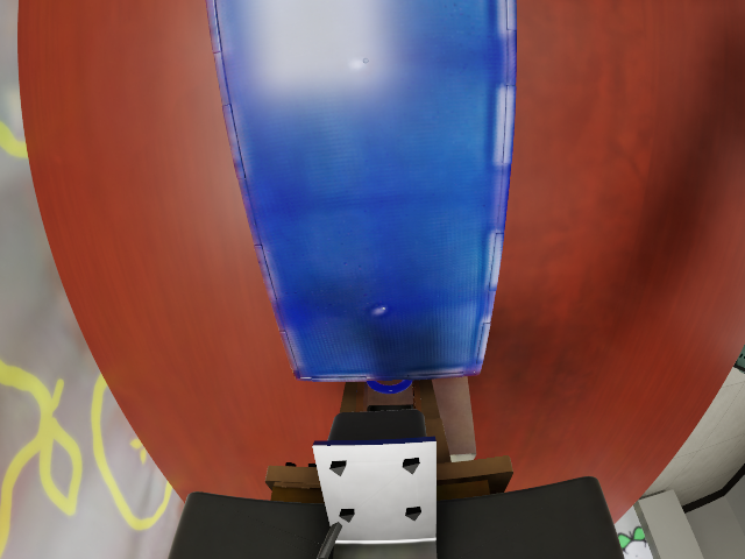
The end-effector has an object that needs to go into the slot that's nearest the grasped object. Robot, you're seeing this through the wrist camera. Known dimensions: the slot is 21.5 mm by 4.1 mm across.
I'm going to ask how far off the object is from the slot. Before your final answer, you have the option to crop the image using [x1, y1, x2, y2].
[300, 250, 500, 450]
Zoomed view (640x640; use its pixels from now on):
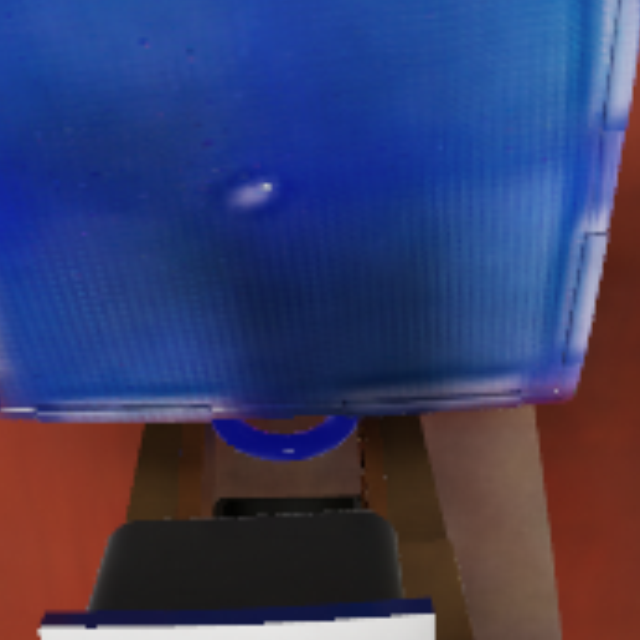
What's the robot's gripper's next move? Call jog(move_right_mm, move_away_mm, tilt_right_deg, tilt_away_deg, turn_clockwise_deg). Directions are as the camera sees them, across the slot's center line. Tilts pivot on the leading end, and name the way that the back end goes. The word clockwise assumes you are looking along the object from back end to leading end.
jog(0.1, -1.7, -1, -10, 1)
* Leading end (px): [287, 455]
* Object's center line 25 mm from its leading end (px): [280, 340]
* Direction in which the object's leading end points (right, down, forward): [0.07, 0.81, 0.58]
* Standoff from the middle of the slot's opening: 16 mm
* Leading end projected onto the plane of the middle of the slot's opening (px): [290, 500]
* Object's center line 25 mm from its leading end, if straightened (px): [280, 367]
